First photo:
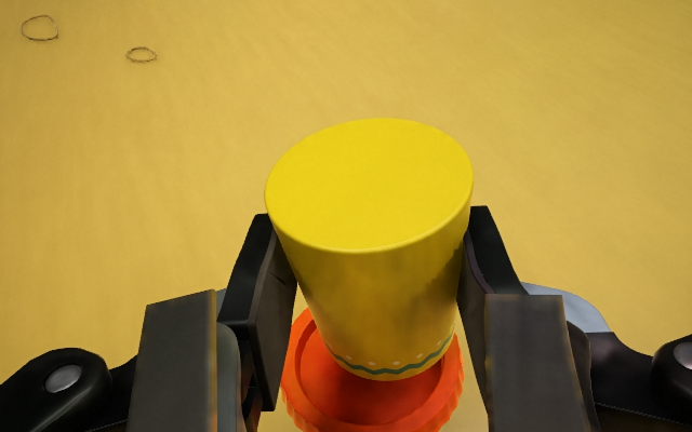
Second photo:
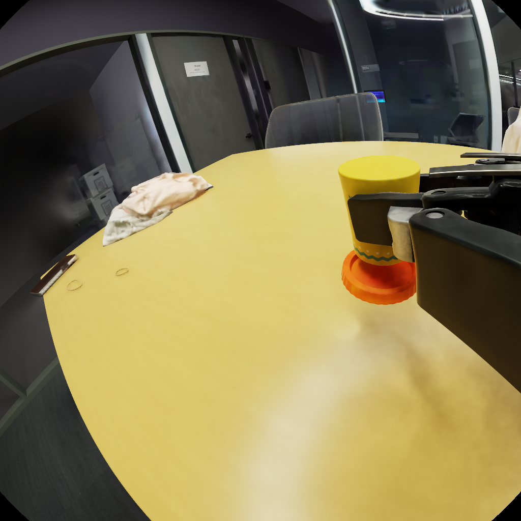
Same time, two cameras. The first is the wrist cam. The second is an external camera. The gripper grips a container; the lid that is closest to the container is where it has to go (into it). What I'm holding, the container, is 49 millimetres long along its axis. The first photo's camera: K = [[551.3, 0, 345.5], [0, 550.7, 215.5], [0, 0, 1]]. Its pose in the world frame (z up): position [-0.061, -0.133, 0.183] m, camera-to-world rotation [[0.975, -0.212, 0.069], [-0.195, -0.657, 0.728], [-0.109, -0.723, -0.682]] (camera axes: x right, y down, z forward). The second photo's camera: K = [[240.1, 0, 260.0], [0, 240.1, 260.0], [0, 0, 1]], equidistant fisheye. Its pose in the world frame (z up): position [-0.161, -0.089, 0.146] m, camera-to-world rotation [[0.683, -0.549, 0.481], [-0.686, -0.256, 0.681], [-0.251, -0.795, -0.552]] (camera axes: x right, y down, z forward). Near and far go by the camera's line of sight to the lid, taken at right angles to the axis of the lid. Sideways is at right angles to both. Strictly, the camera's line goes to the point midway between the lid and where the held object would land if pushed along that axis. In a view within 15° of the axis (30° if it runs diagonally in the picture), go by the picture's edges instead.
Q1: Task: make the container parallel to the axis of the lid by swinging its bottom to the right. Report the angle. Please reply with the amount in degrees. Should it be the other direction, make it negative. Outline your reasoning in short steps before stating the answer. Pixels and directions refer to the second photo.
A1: Bottom at (382, 247)
30 mm back along its center line: (381, 200)
If it were straight, that would be at (382, 199)
The difference has a component of 1.3 px to the left
At about 1.85 px/mm, that's 1.3 / 1.85 = 0.7 mm
Its upper end leans asin(0.7 / 30) = 1° that way, so its bottom points to the right
Answer: -1

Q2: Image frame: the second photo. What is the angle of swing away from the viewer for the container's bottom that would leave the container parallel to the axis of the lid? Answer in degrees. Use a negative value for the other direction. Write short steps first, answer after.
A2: If it were straight, the container would be seen about 56° from end-on
It's seen about 55° from end-on
Its upper end leans 56 - 55 = 1° toward the viewer, so its bottom points away from the viewer
Answer: -1

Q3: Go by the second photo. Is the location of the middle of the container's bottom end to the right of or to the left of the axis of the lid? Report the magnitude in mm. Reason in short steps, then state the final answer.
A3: Bottom at (382, 247), lid at (382, 265)
Gap along the axis ≈ 7.6 mm
Pushed straight in, it lands at (381, 257)
Its miss has a component of 1.0 px to the left
Scale that way ≈ 1.63 px/mm
Offset = 1.0 / 1.63 = 0.6 mm
Answer: left, 0.6 mm

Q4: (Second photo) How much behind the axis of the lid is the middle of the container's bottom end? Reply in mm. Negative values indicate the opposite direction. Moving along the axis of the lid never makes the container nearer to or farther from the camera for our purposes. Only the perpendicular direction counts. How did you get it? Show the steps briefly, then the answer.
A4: The second photo: bottom at (382, 247), lid at (382, 265)
The first photo: bottom at (387, 322), lid at (368, 353)
Let g be the gap along the axis, d the offset away from the second photo's camera, and s the offset to the right in the second photo
s ≈ -0.6 mm
In the second photo it looks 10.3 mm out along the axis: 0.79 g + 0.62 d = 10.3
In the first photo it looks 6.1 mm across the axis (right is positive): 0.91 d + 0.42 s = 6.1
Solving: g = 7.6 mm, d = 7.0 mm
Answer: 7.0
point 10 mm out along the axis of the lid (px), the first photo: (365, 331)
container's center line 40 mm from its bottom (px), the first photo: (371, 208)
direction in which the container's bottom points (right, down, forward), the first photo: [0.14, 0.73, 0.67]
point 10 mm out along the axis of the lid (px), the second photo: (383, 250)
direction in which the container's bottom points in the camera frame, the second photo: [0.28, 0.79, 0.55]
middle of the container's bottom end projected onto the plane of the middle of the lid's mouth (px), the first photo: (389, 338)

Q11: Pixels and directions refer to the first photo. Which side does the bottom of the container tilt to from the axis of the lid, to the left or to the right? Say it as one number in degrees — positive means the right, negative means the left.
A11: 2
